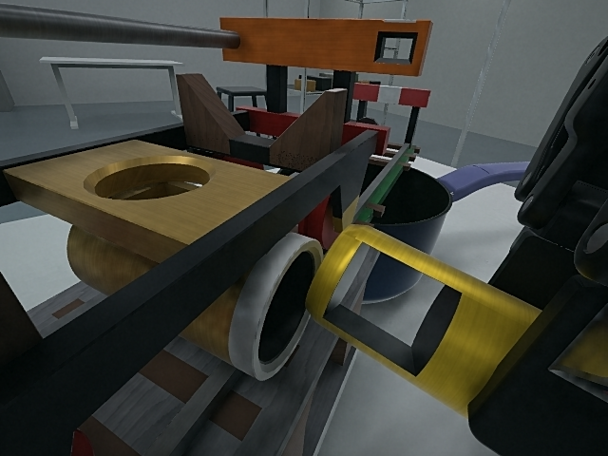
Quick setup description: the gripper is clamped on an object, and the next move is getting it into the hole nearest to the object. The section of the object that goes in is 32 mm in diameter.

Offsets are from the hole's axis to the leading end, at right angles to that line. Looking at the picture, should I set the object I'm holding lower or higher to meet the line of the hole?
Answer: lower

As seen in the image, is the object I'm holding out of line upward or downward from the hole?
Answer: upward

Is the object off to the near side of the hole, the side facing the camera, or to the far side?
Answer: far

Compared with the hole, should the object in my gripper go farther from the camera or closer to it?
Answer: It should go closer to the camera.

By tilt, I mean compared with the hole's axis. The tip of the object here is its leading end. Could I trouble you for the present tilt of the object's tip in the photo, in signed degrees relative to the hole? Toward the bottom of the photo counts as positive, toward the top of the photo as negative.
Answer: -9°

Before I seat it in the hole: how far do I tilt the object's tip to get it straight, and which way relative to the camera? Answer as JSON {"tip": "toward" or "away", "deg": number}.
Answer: {"tip": "away", "deg": 4}
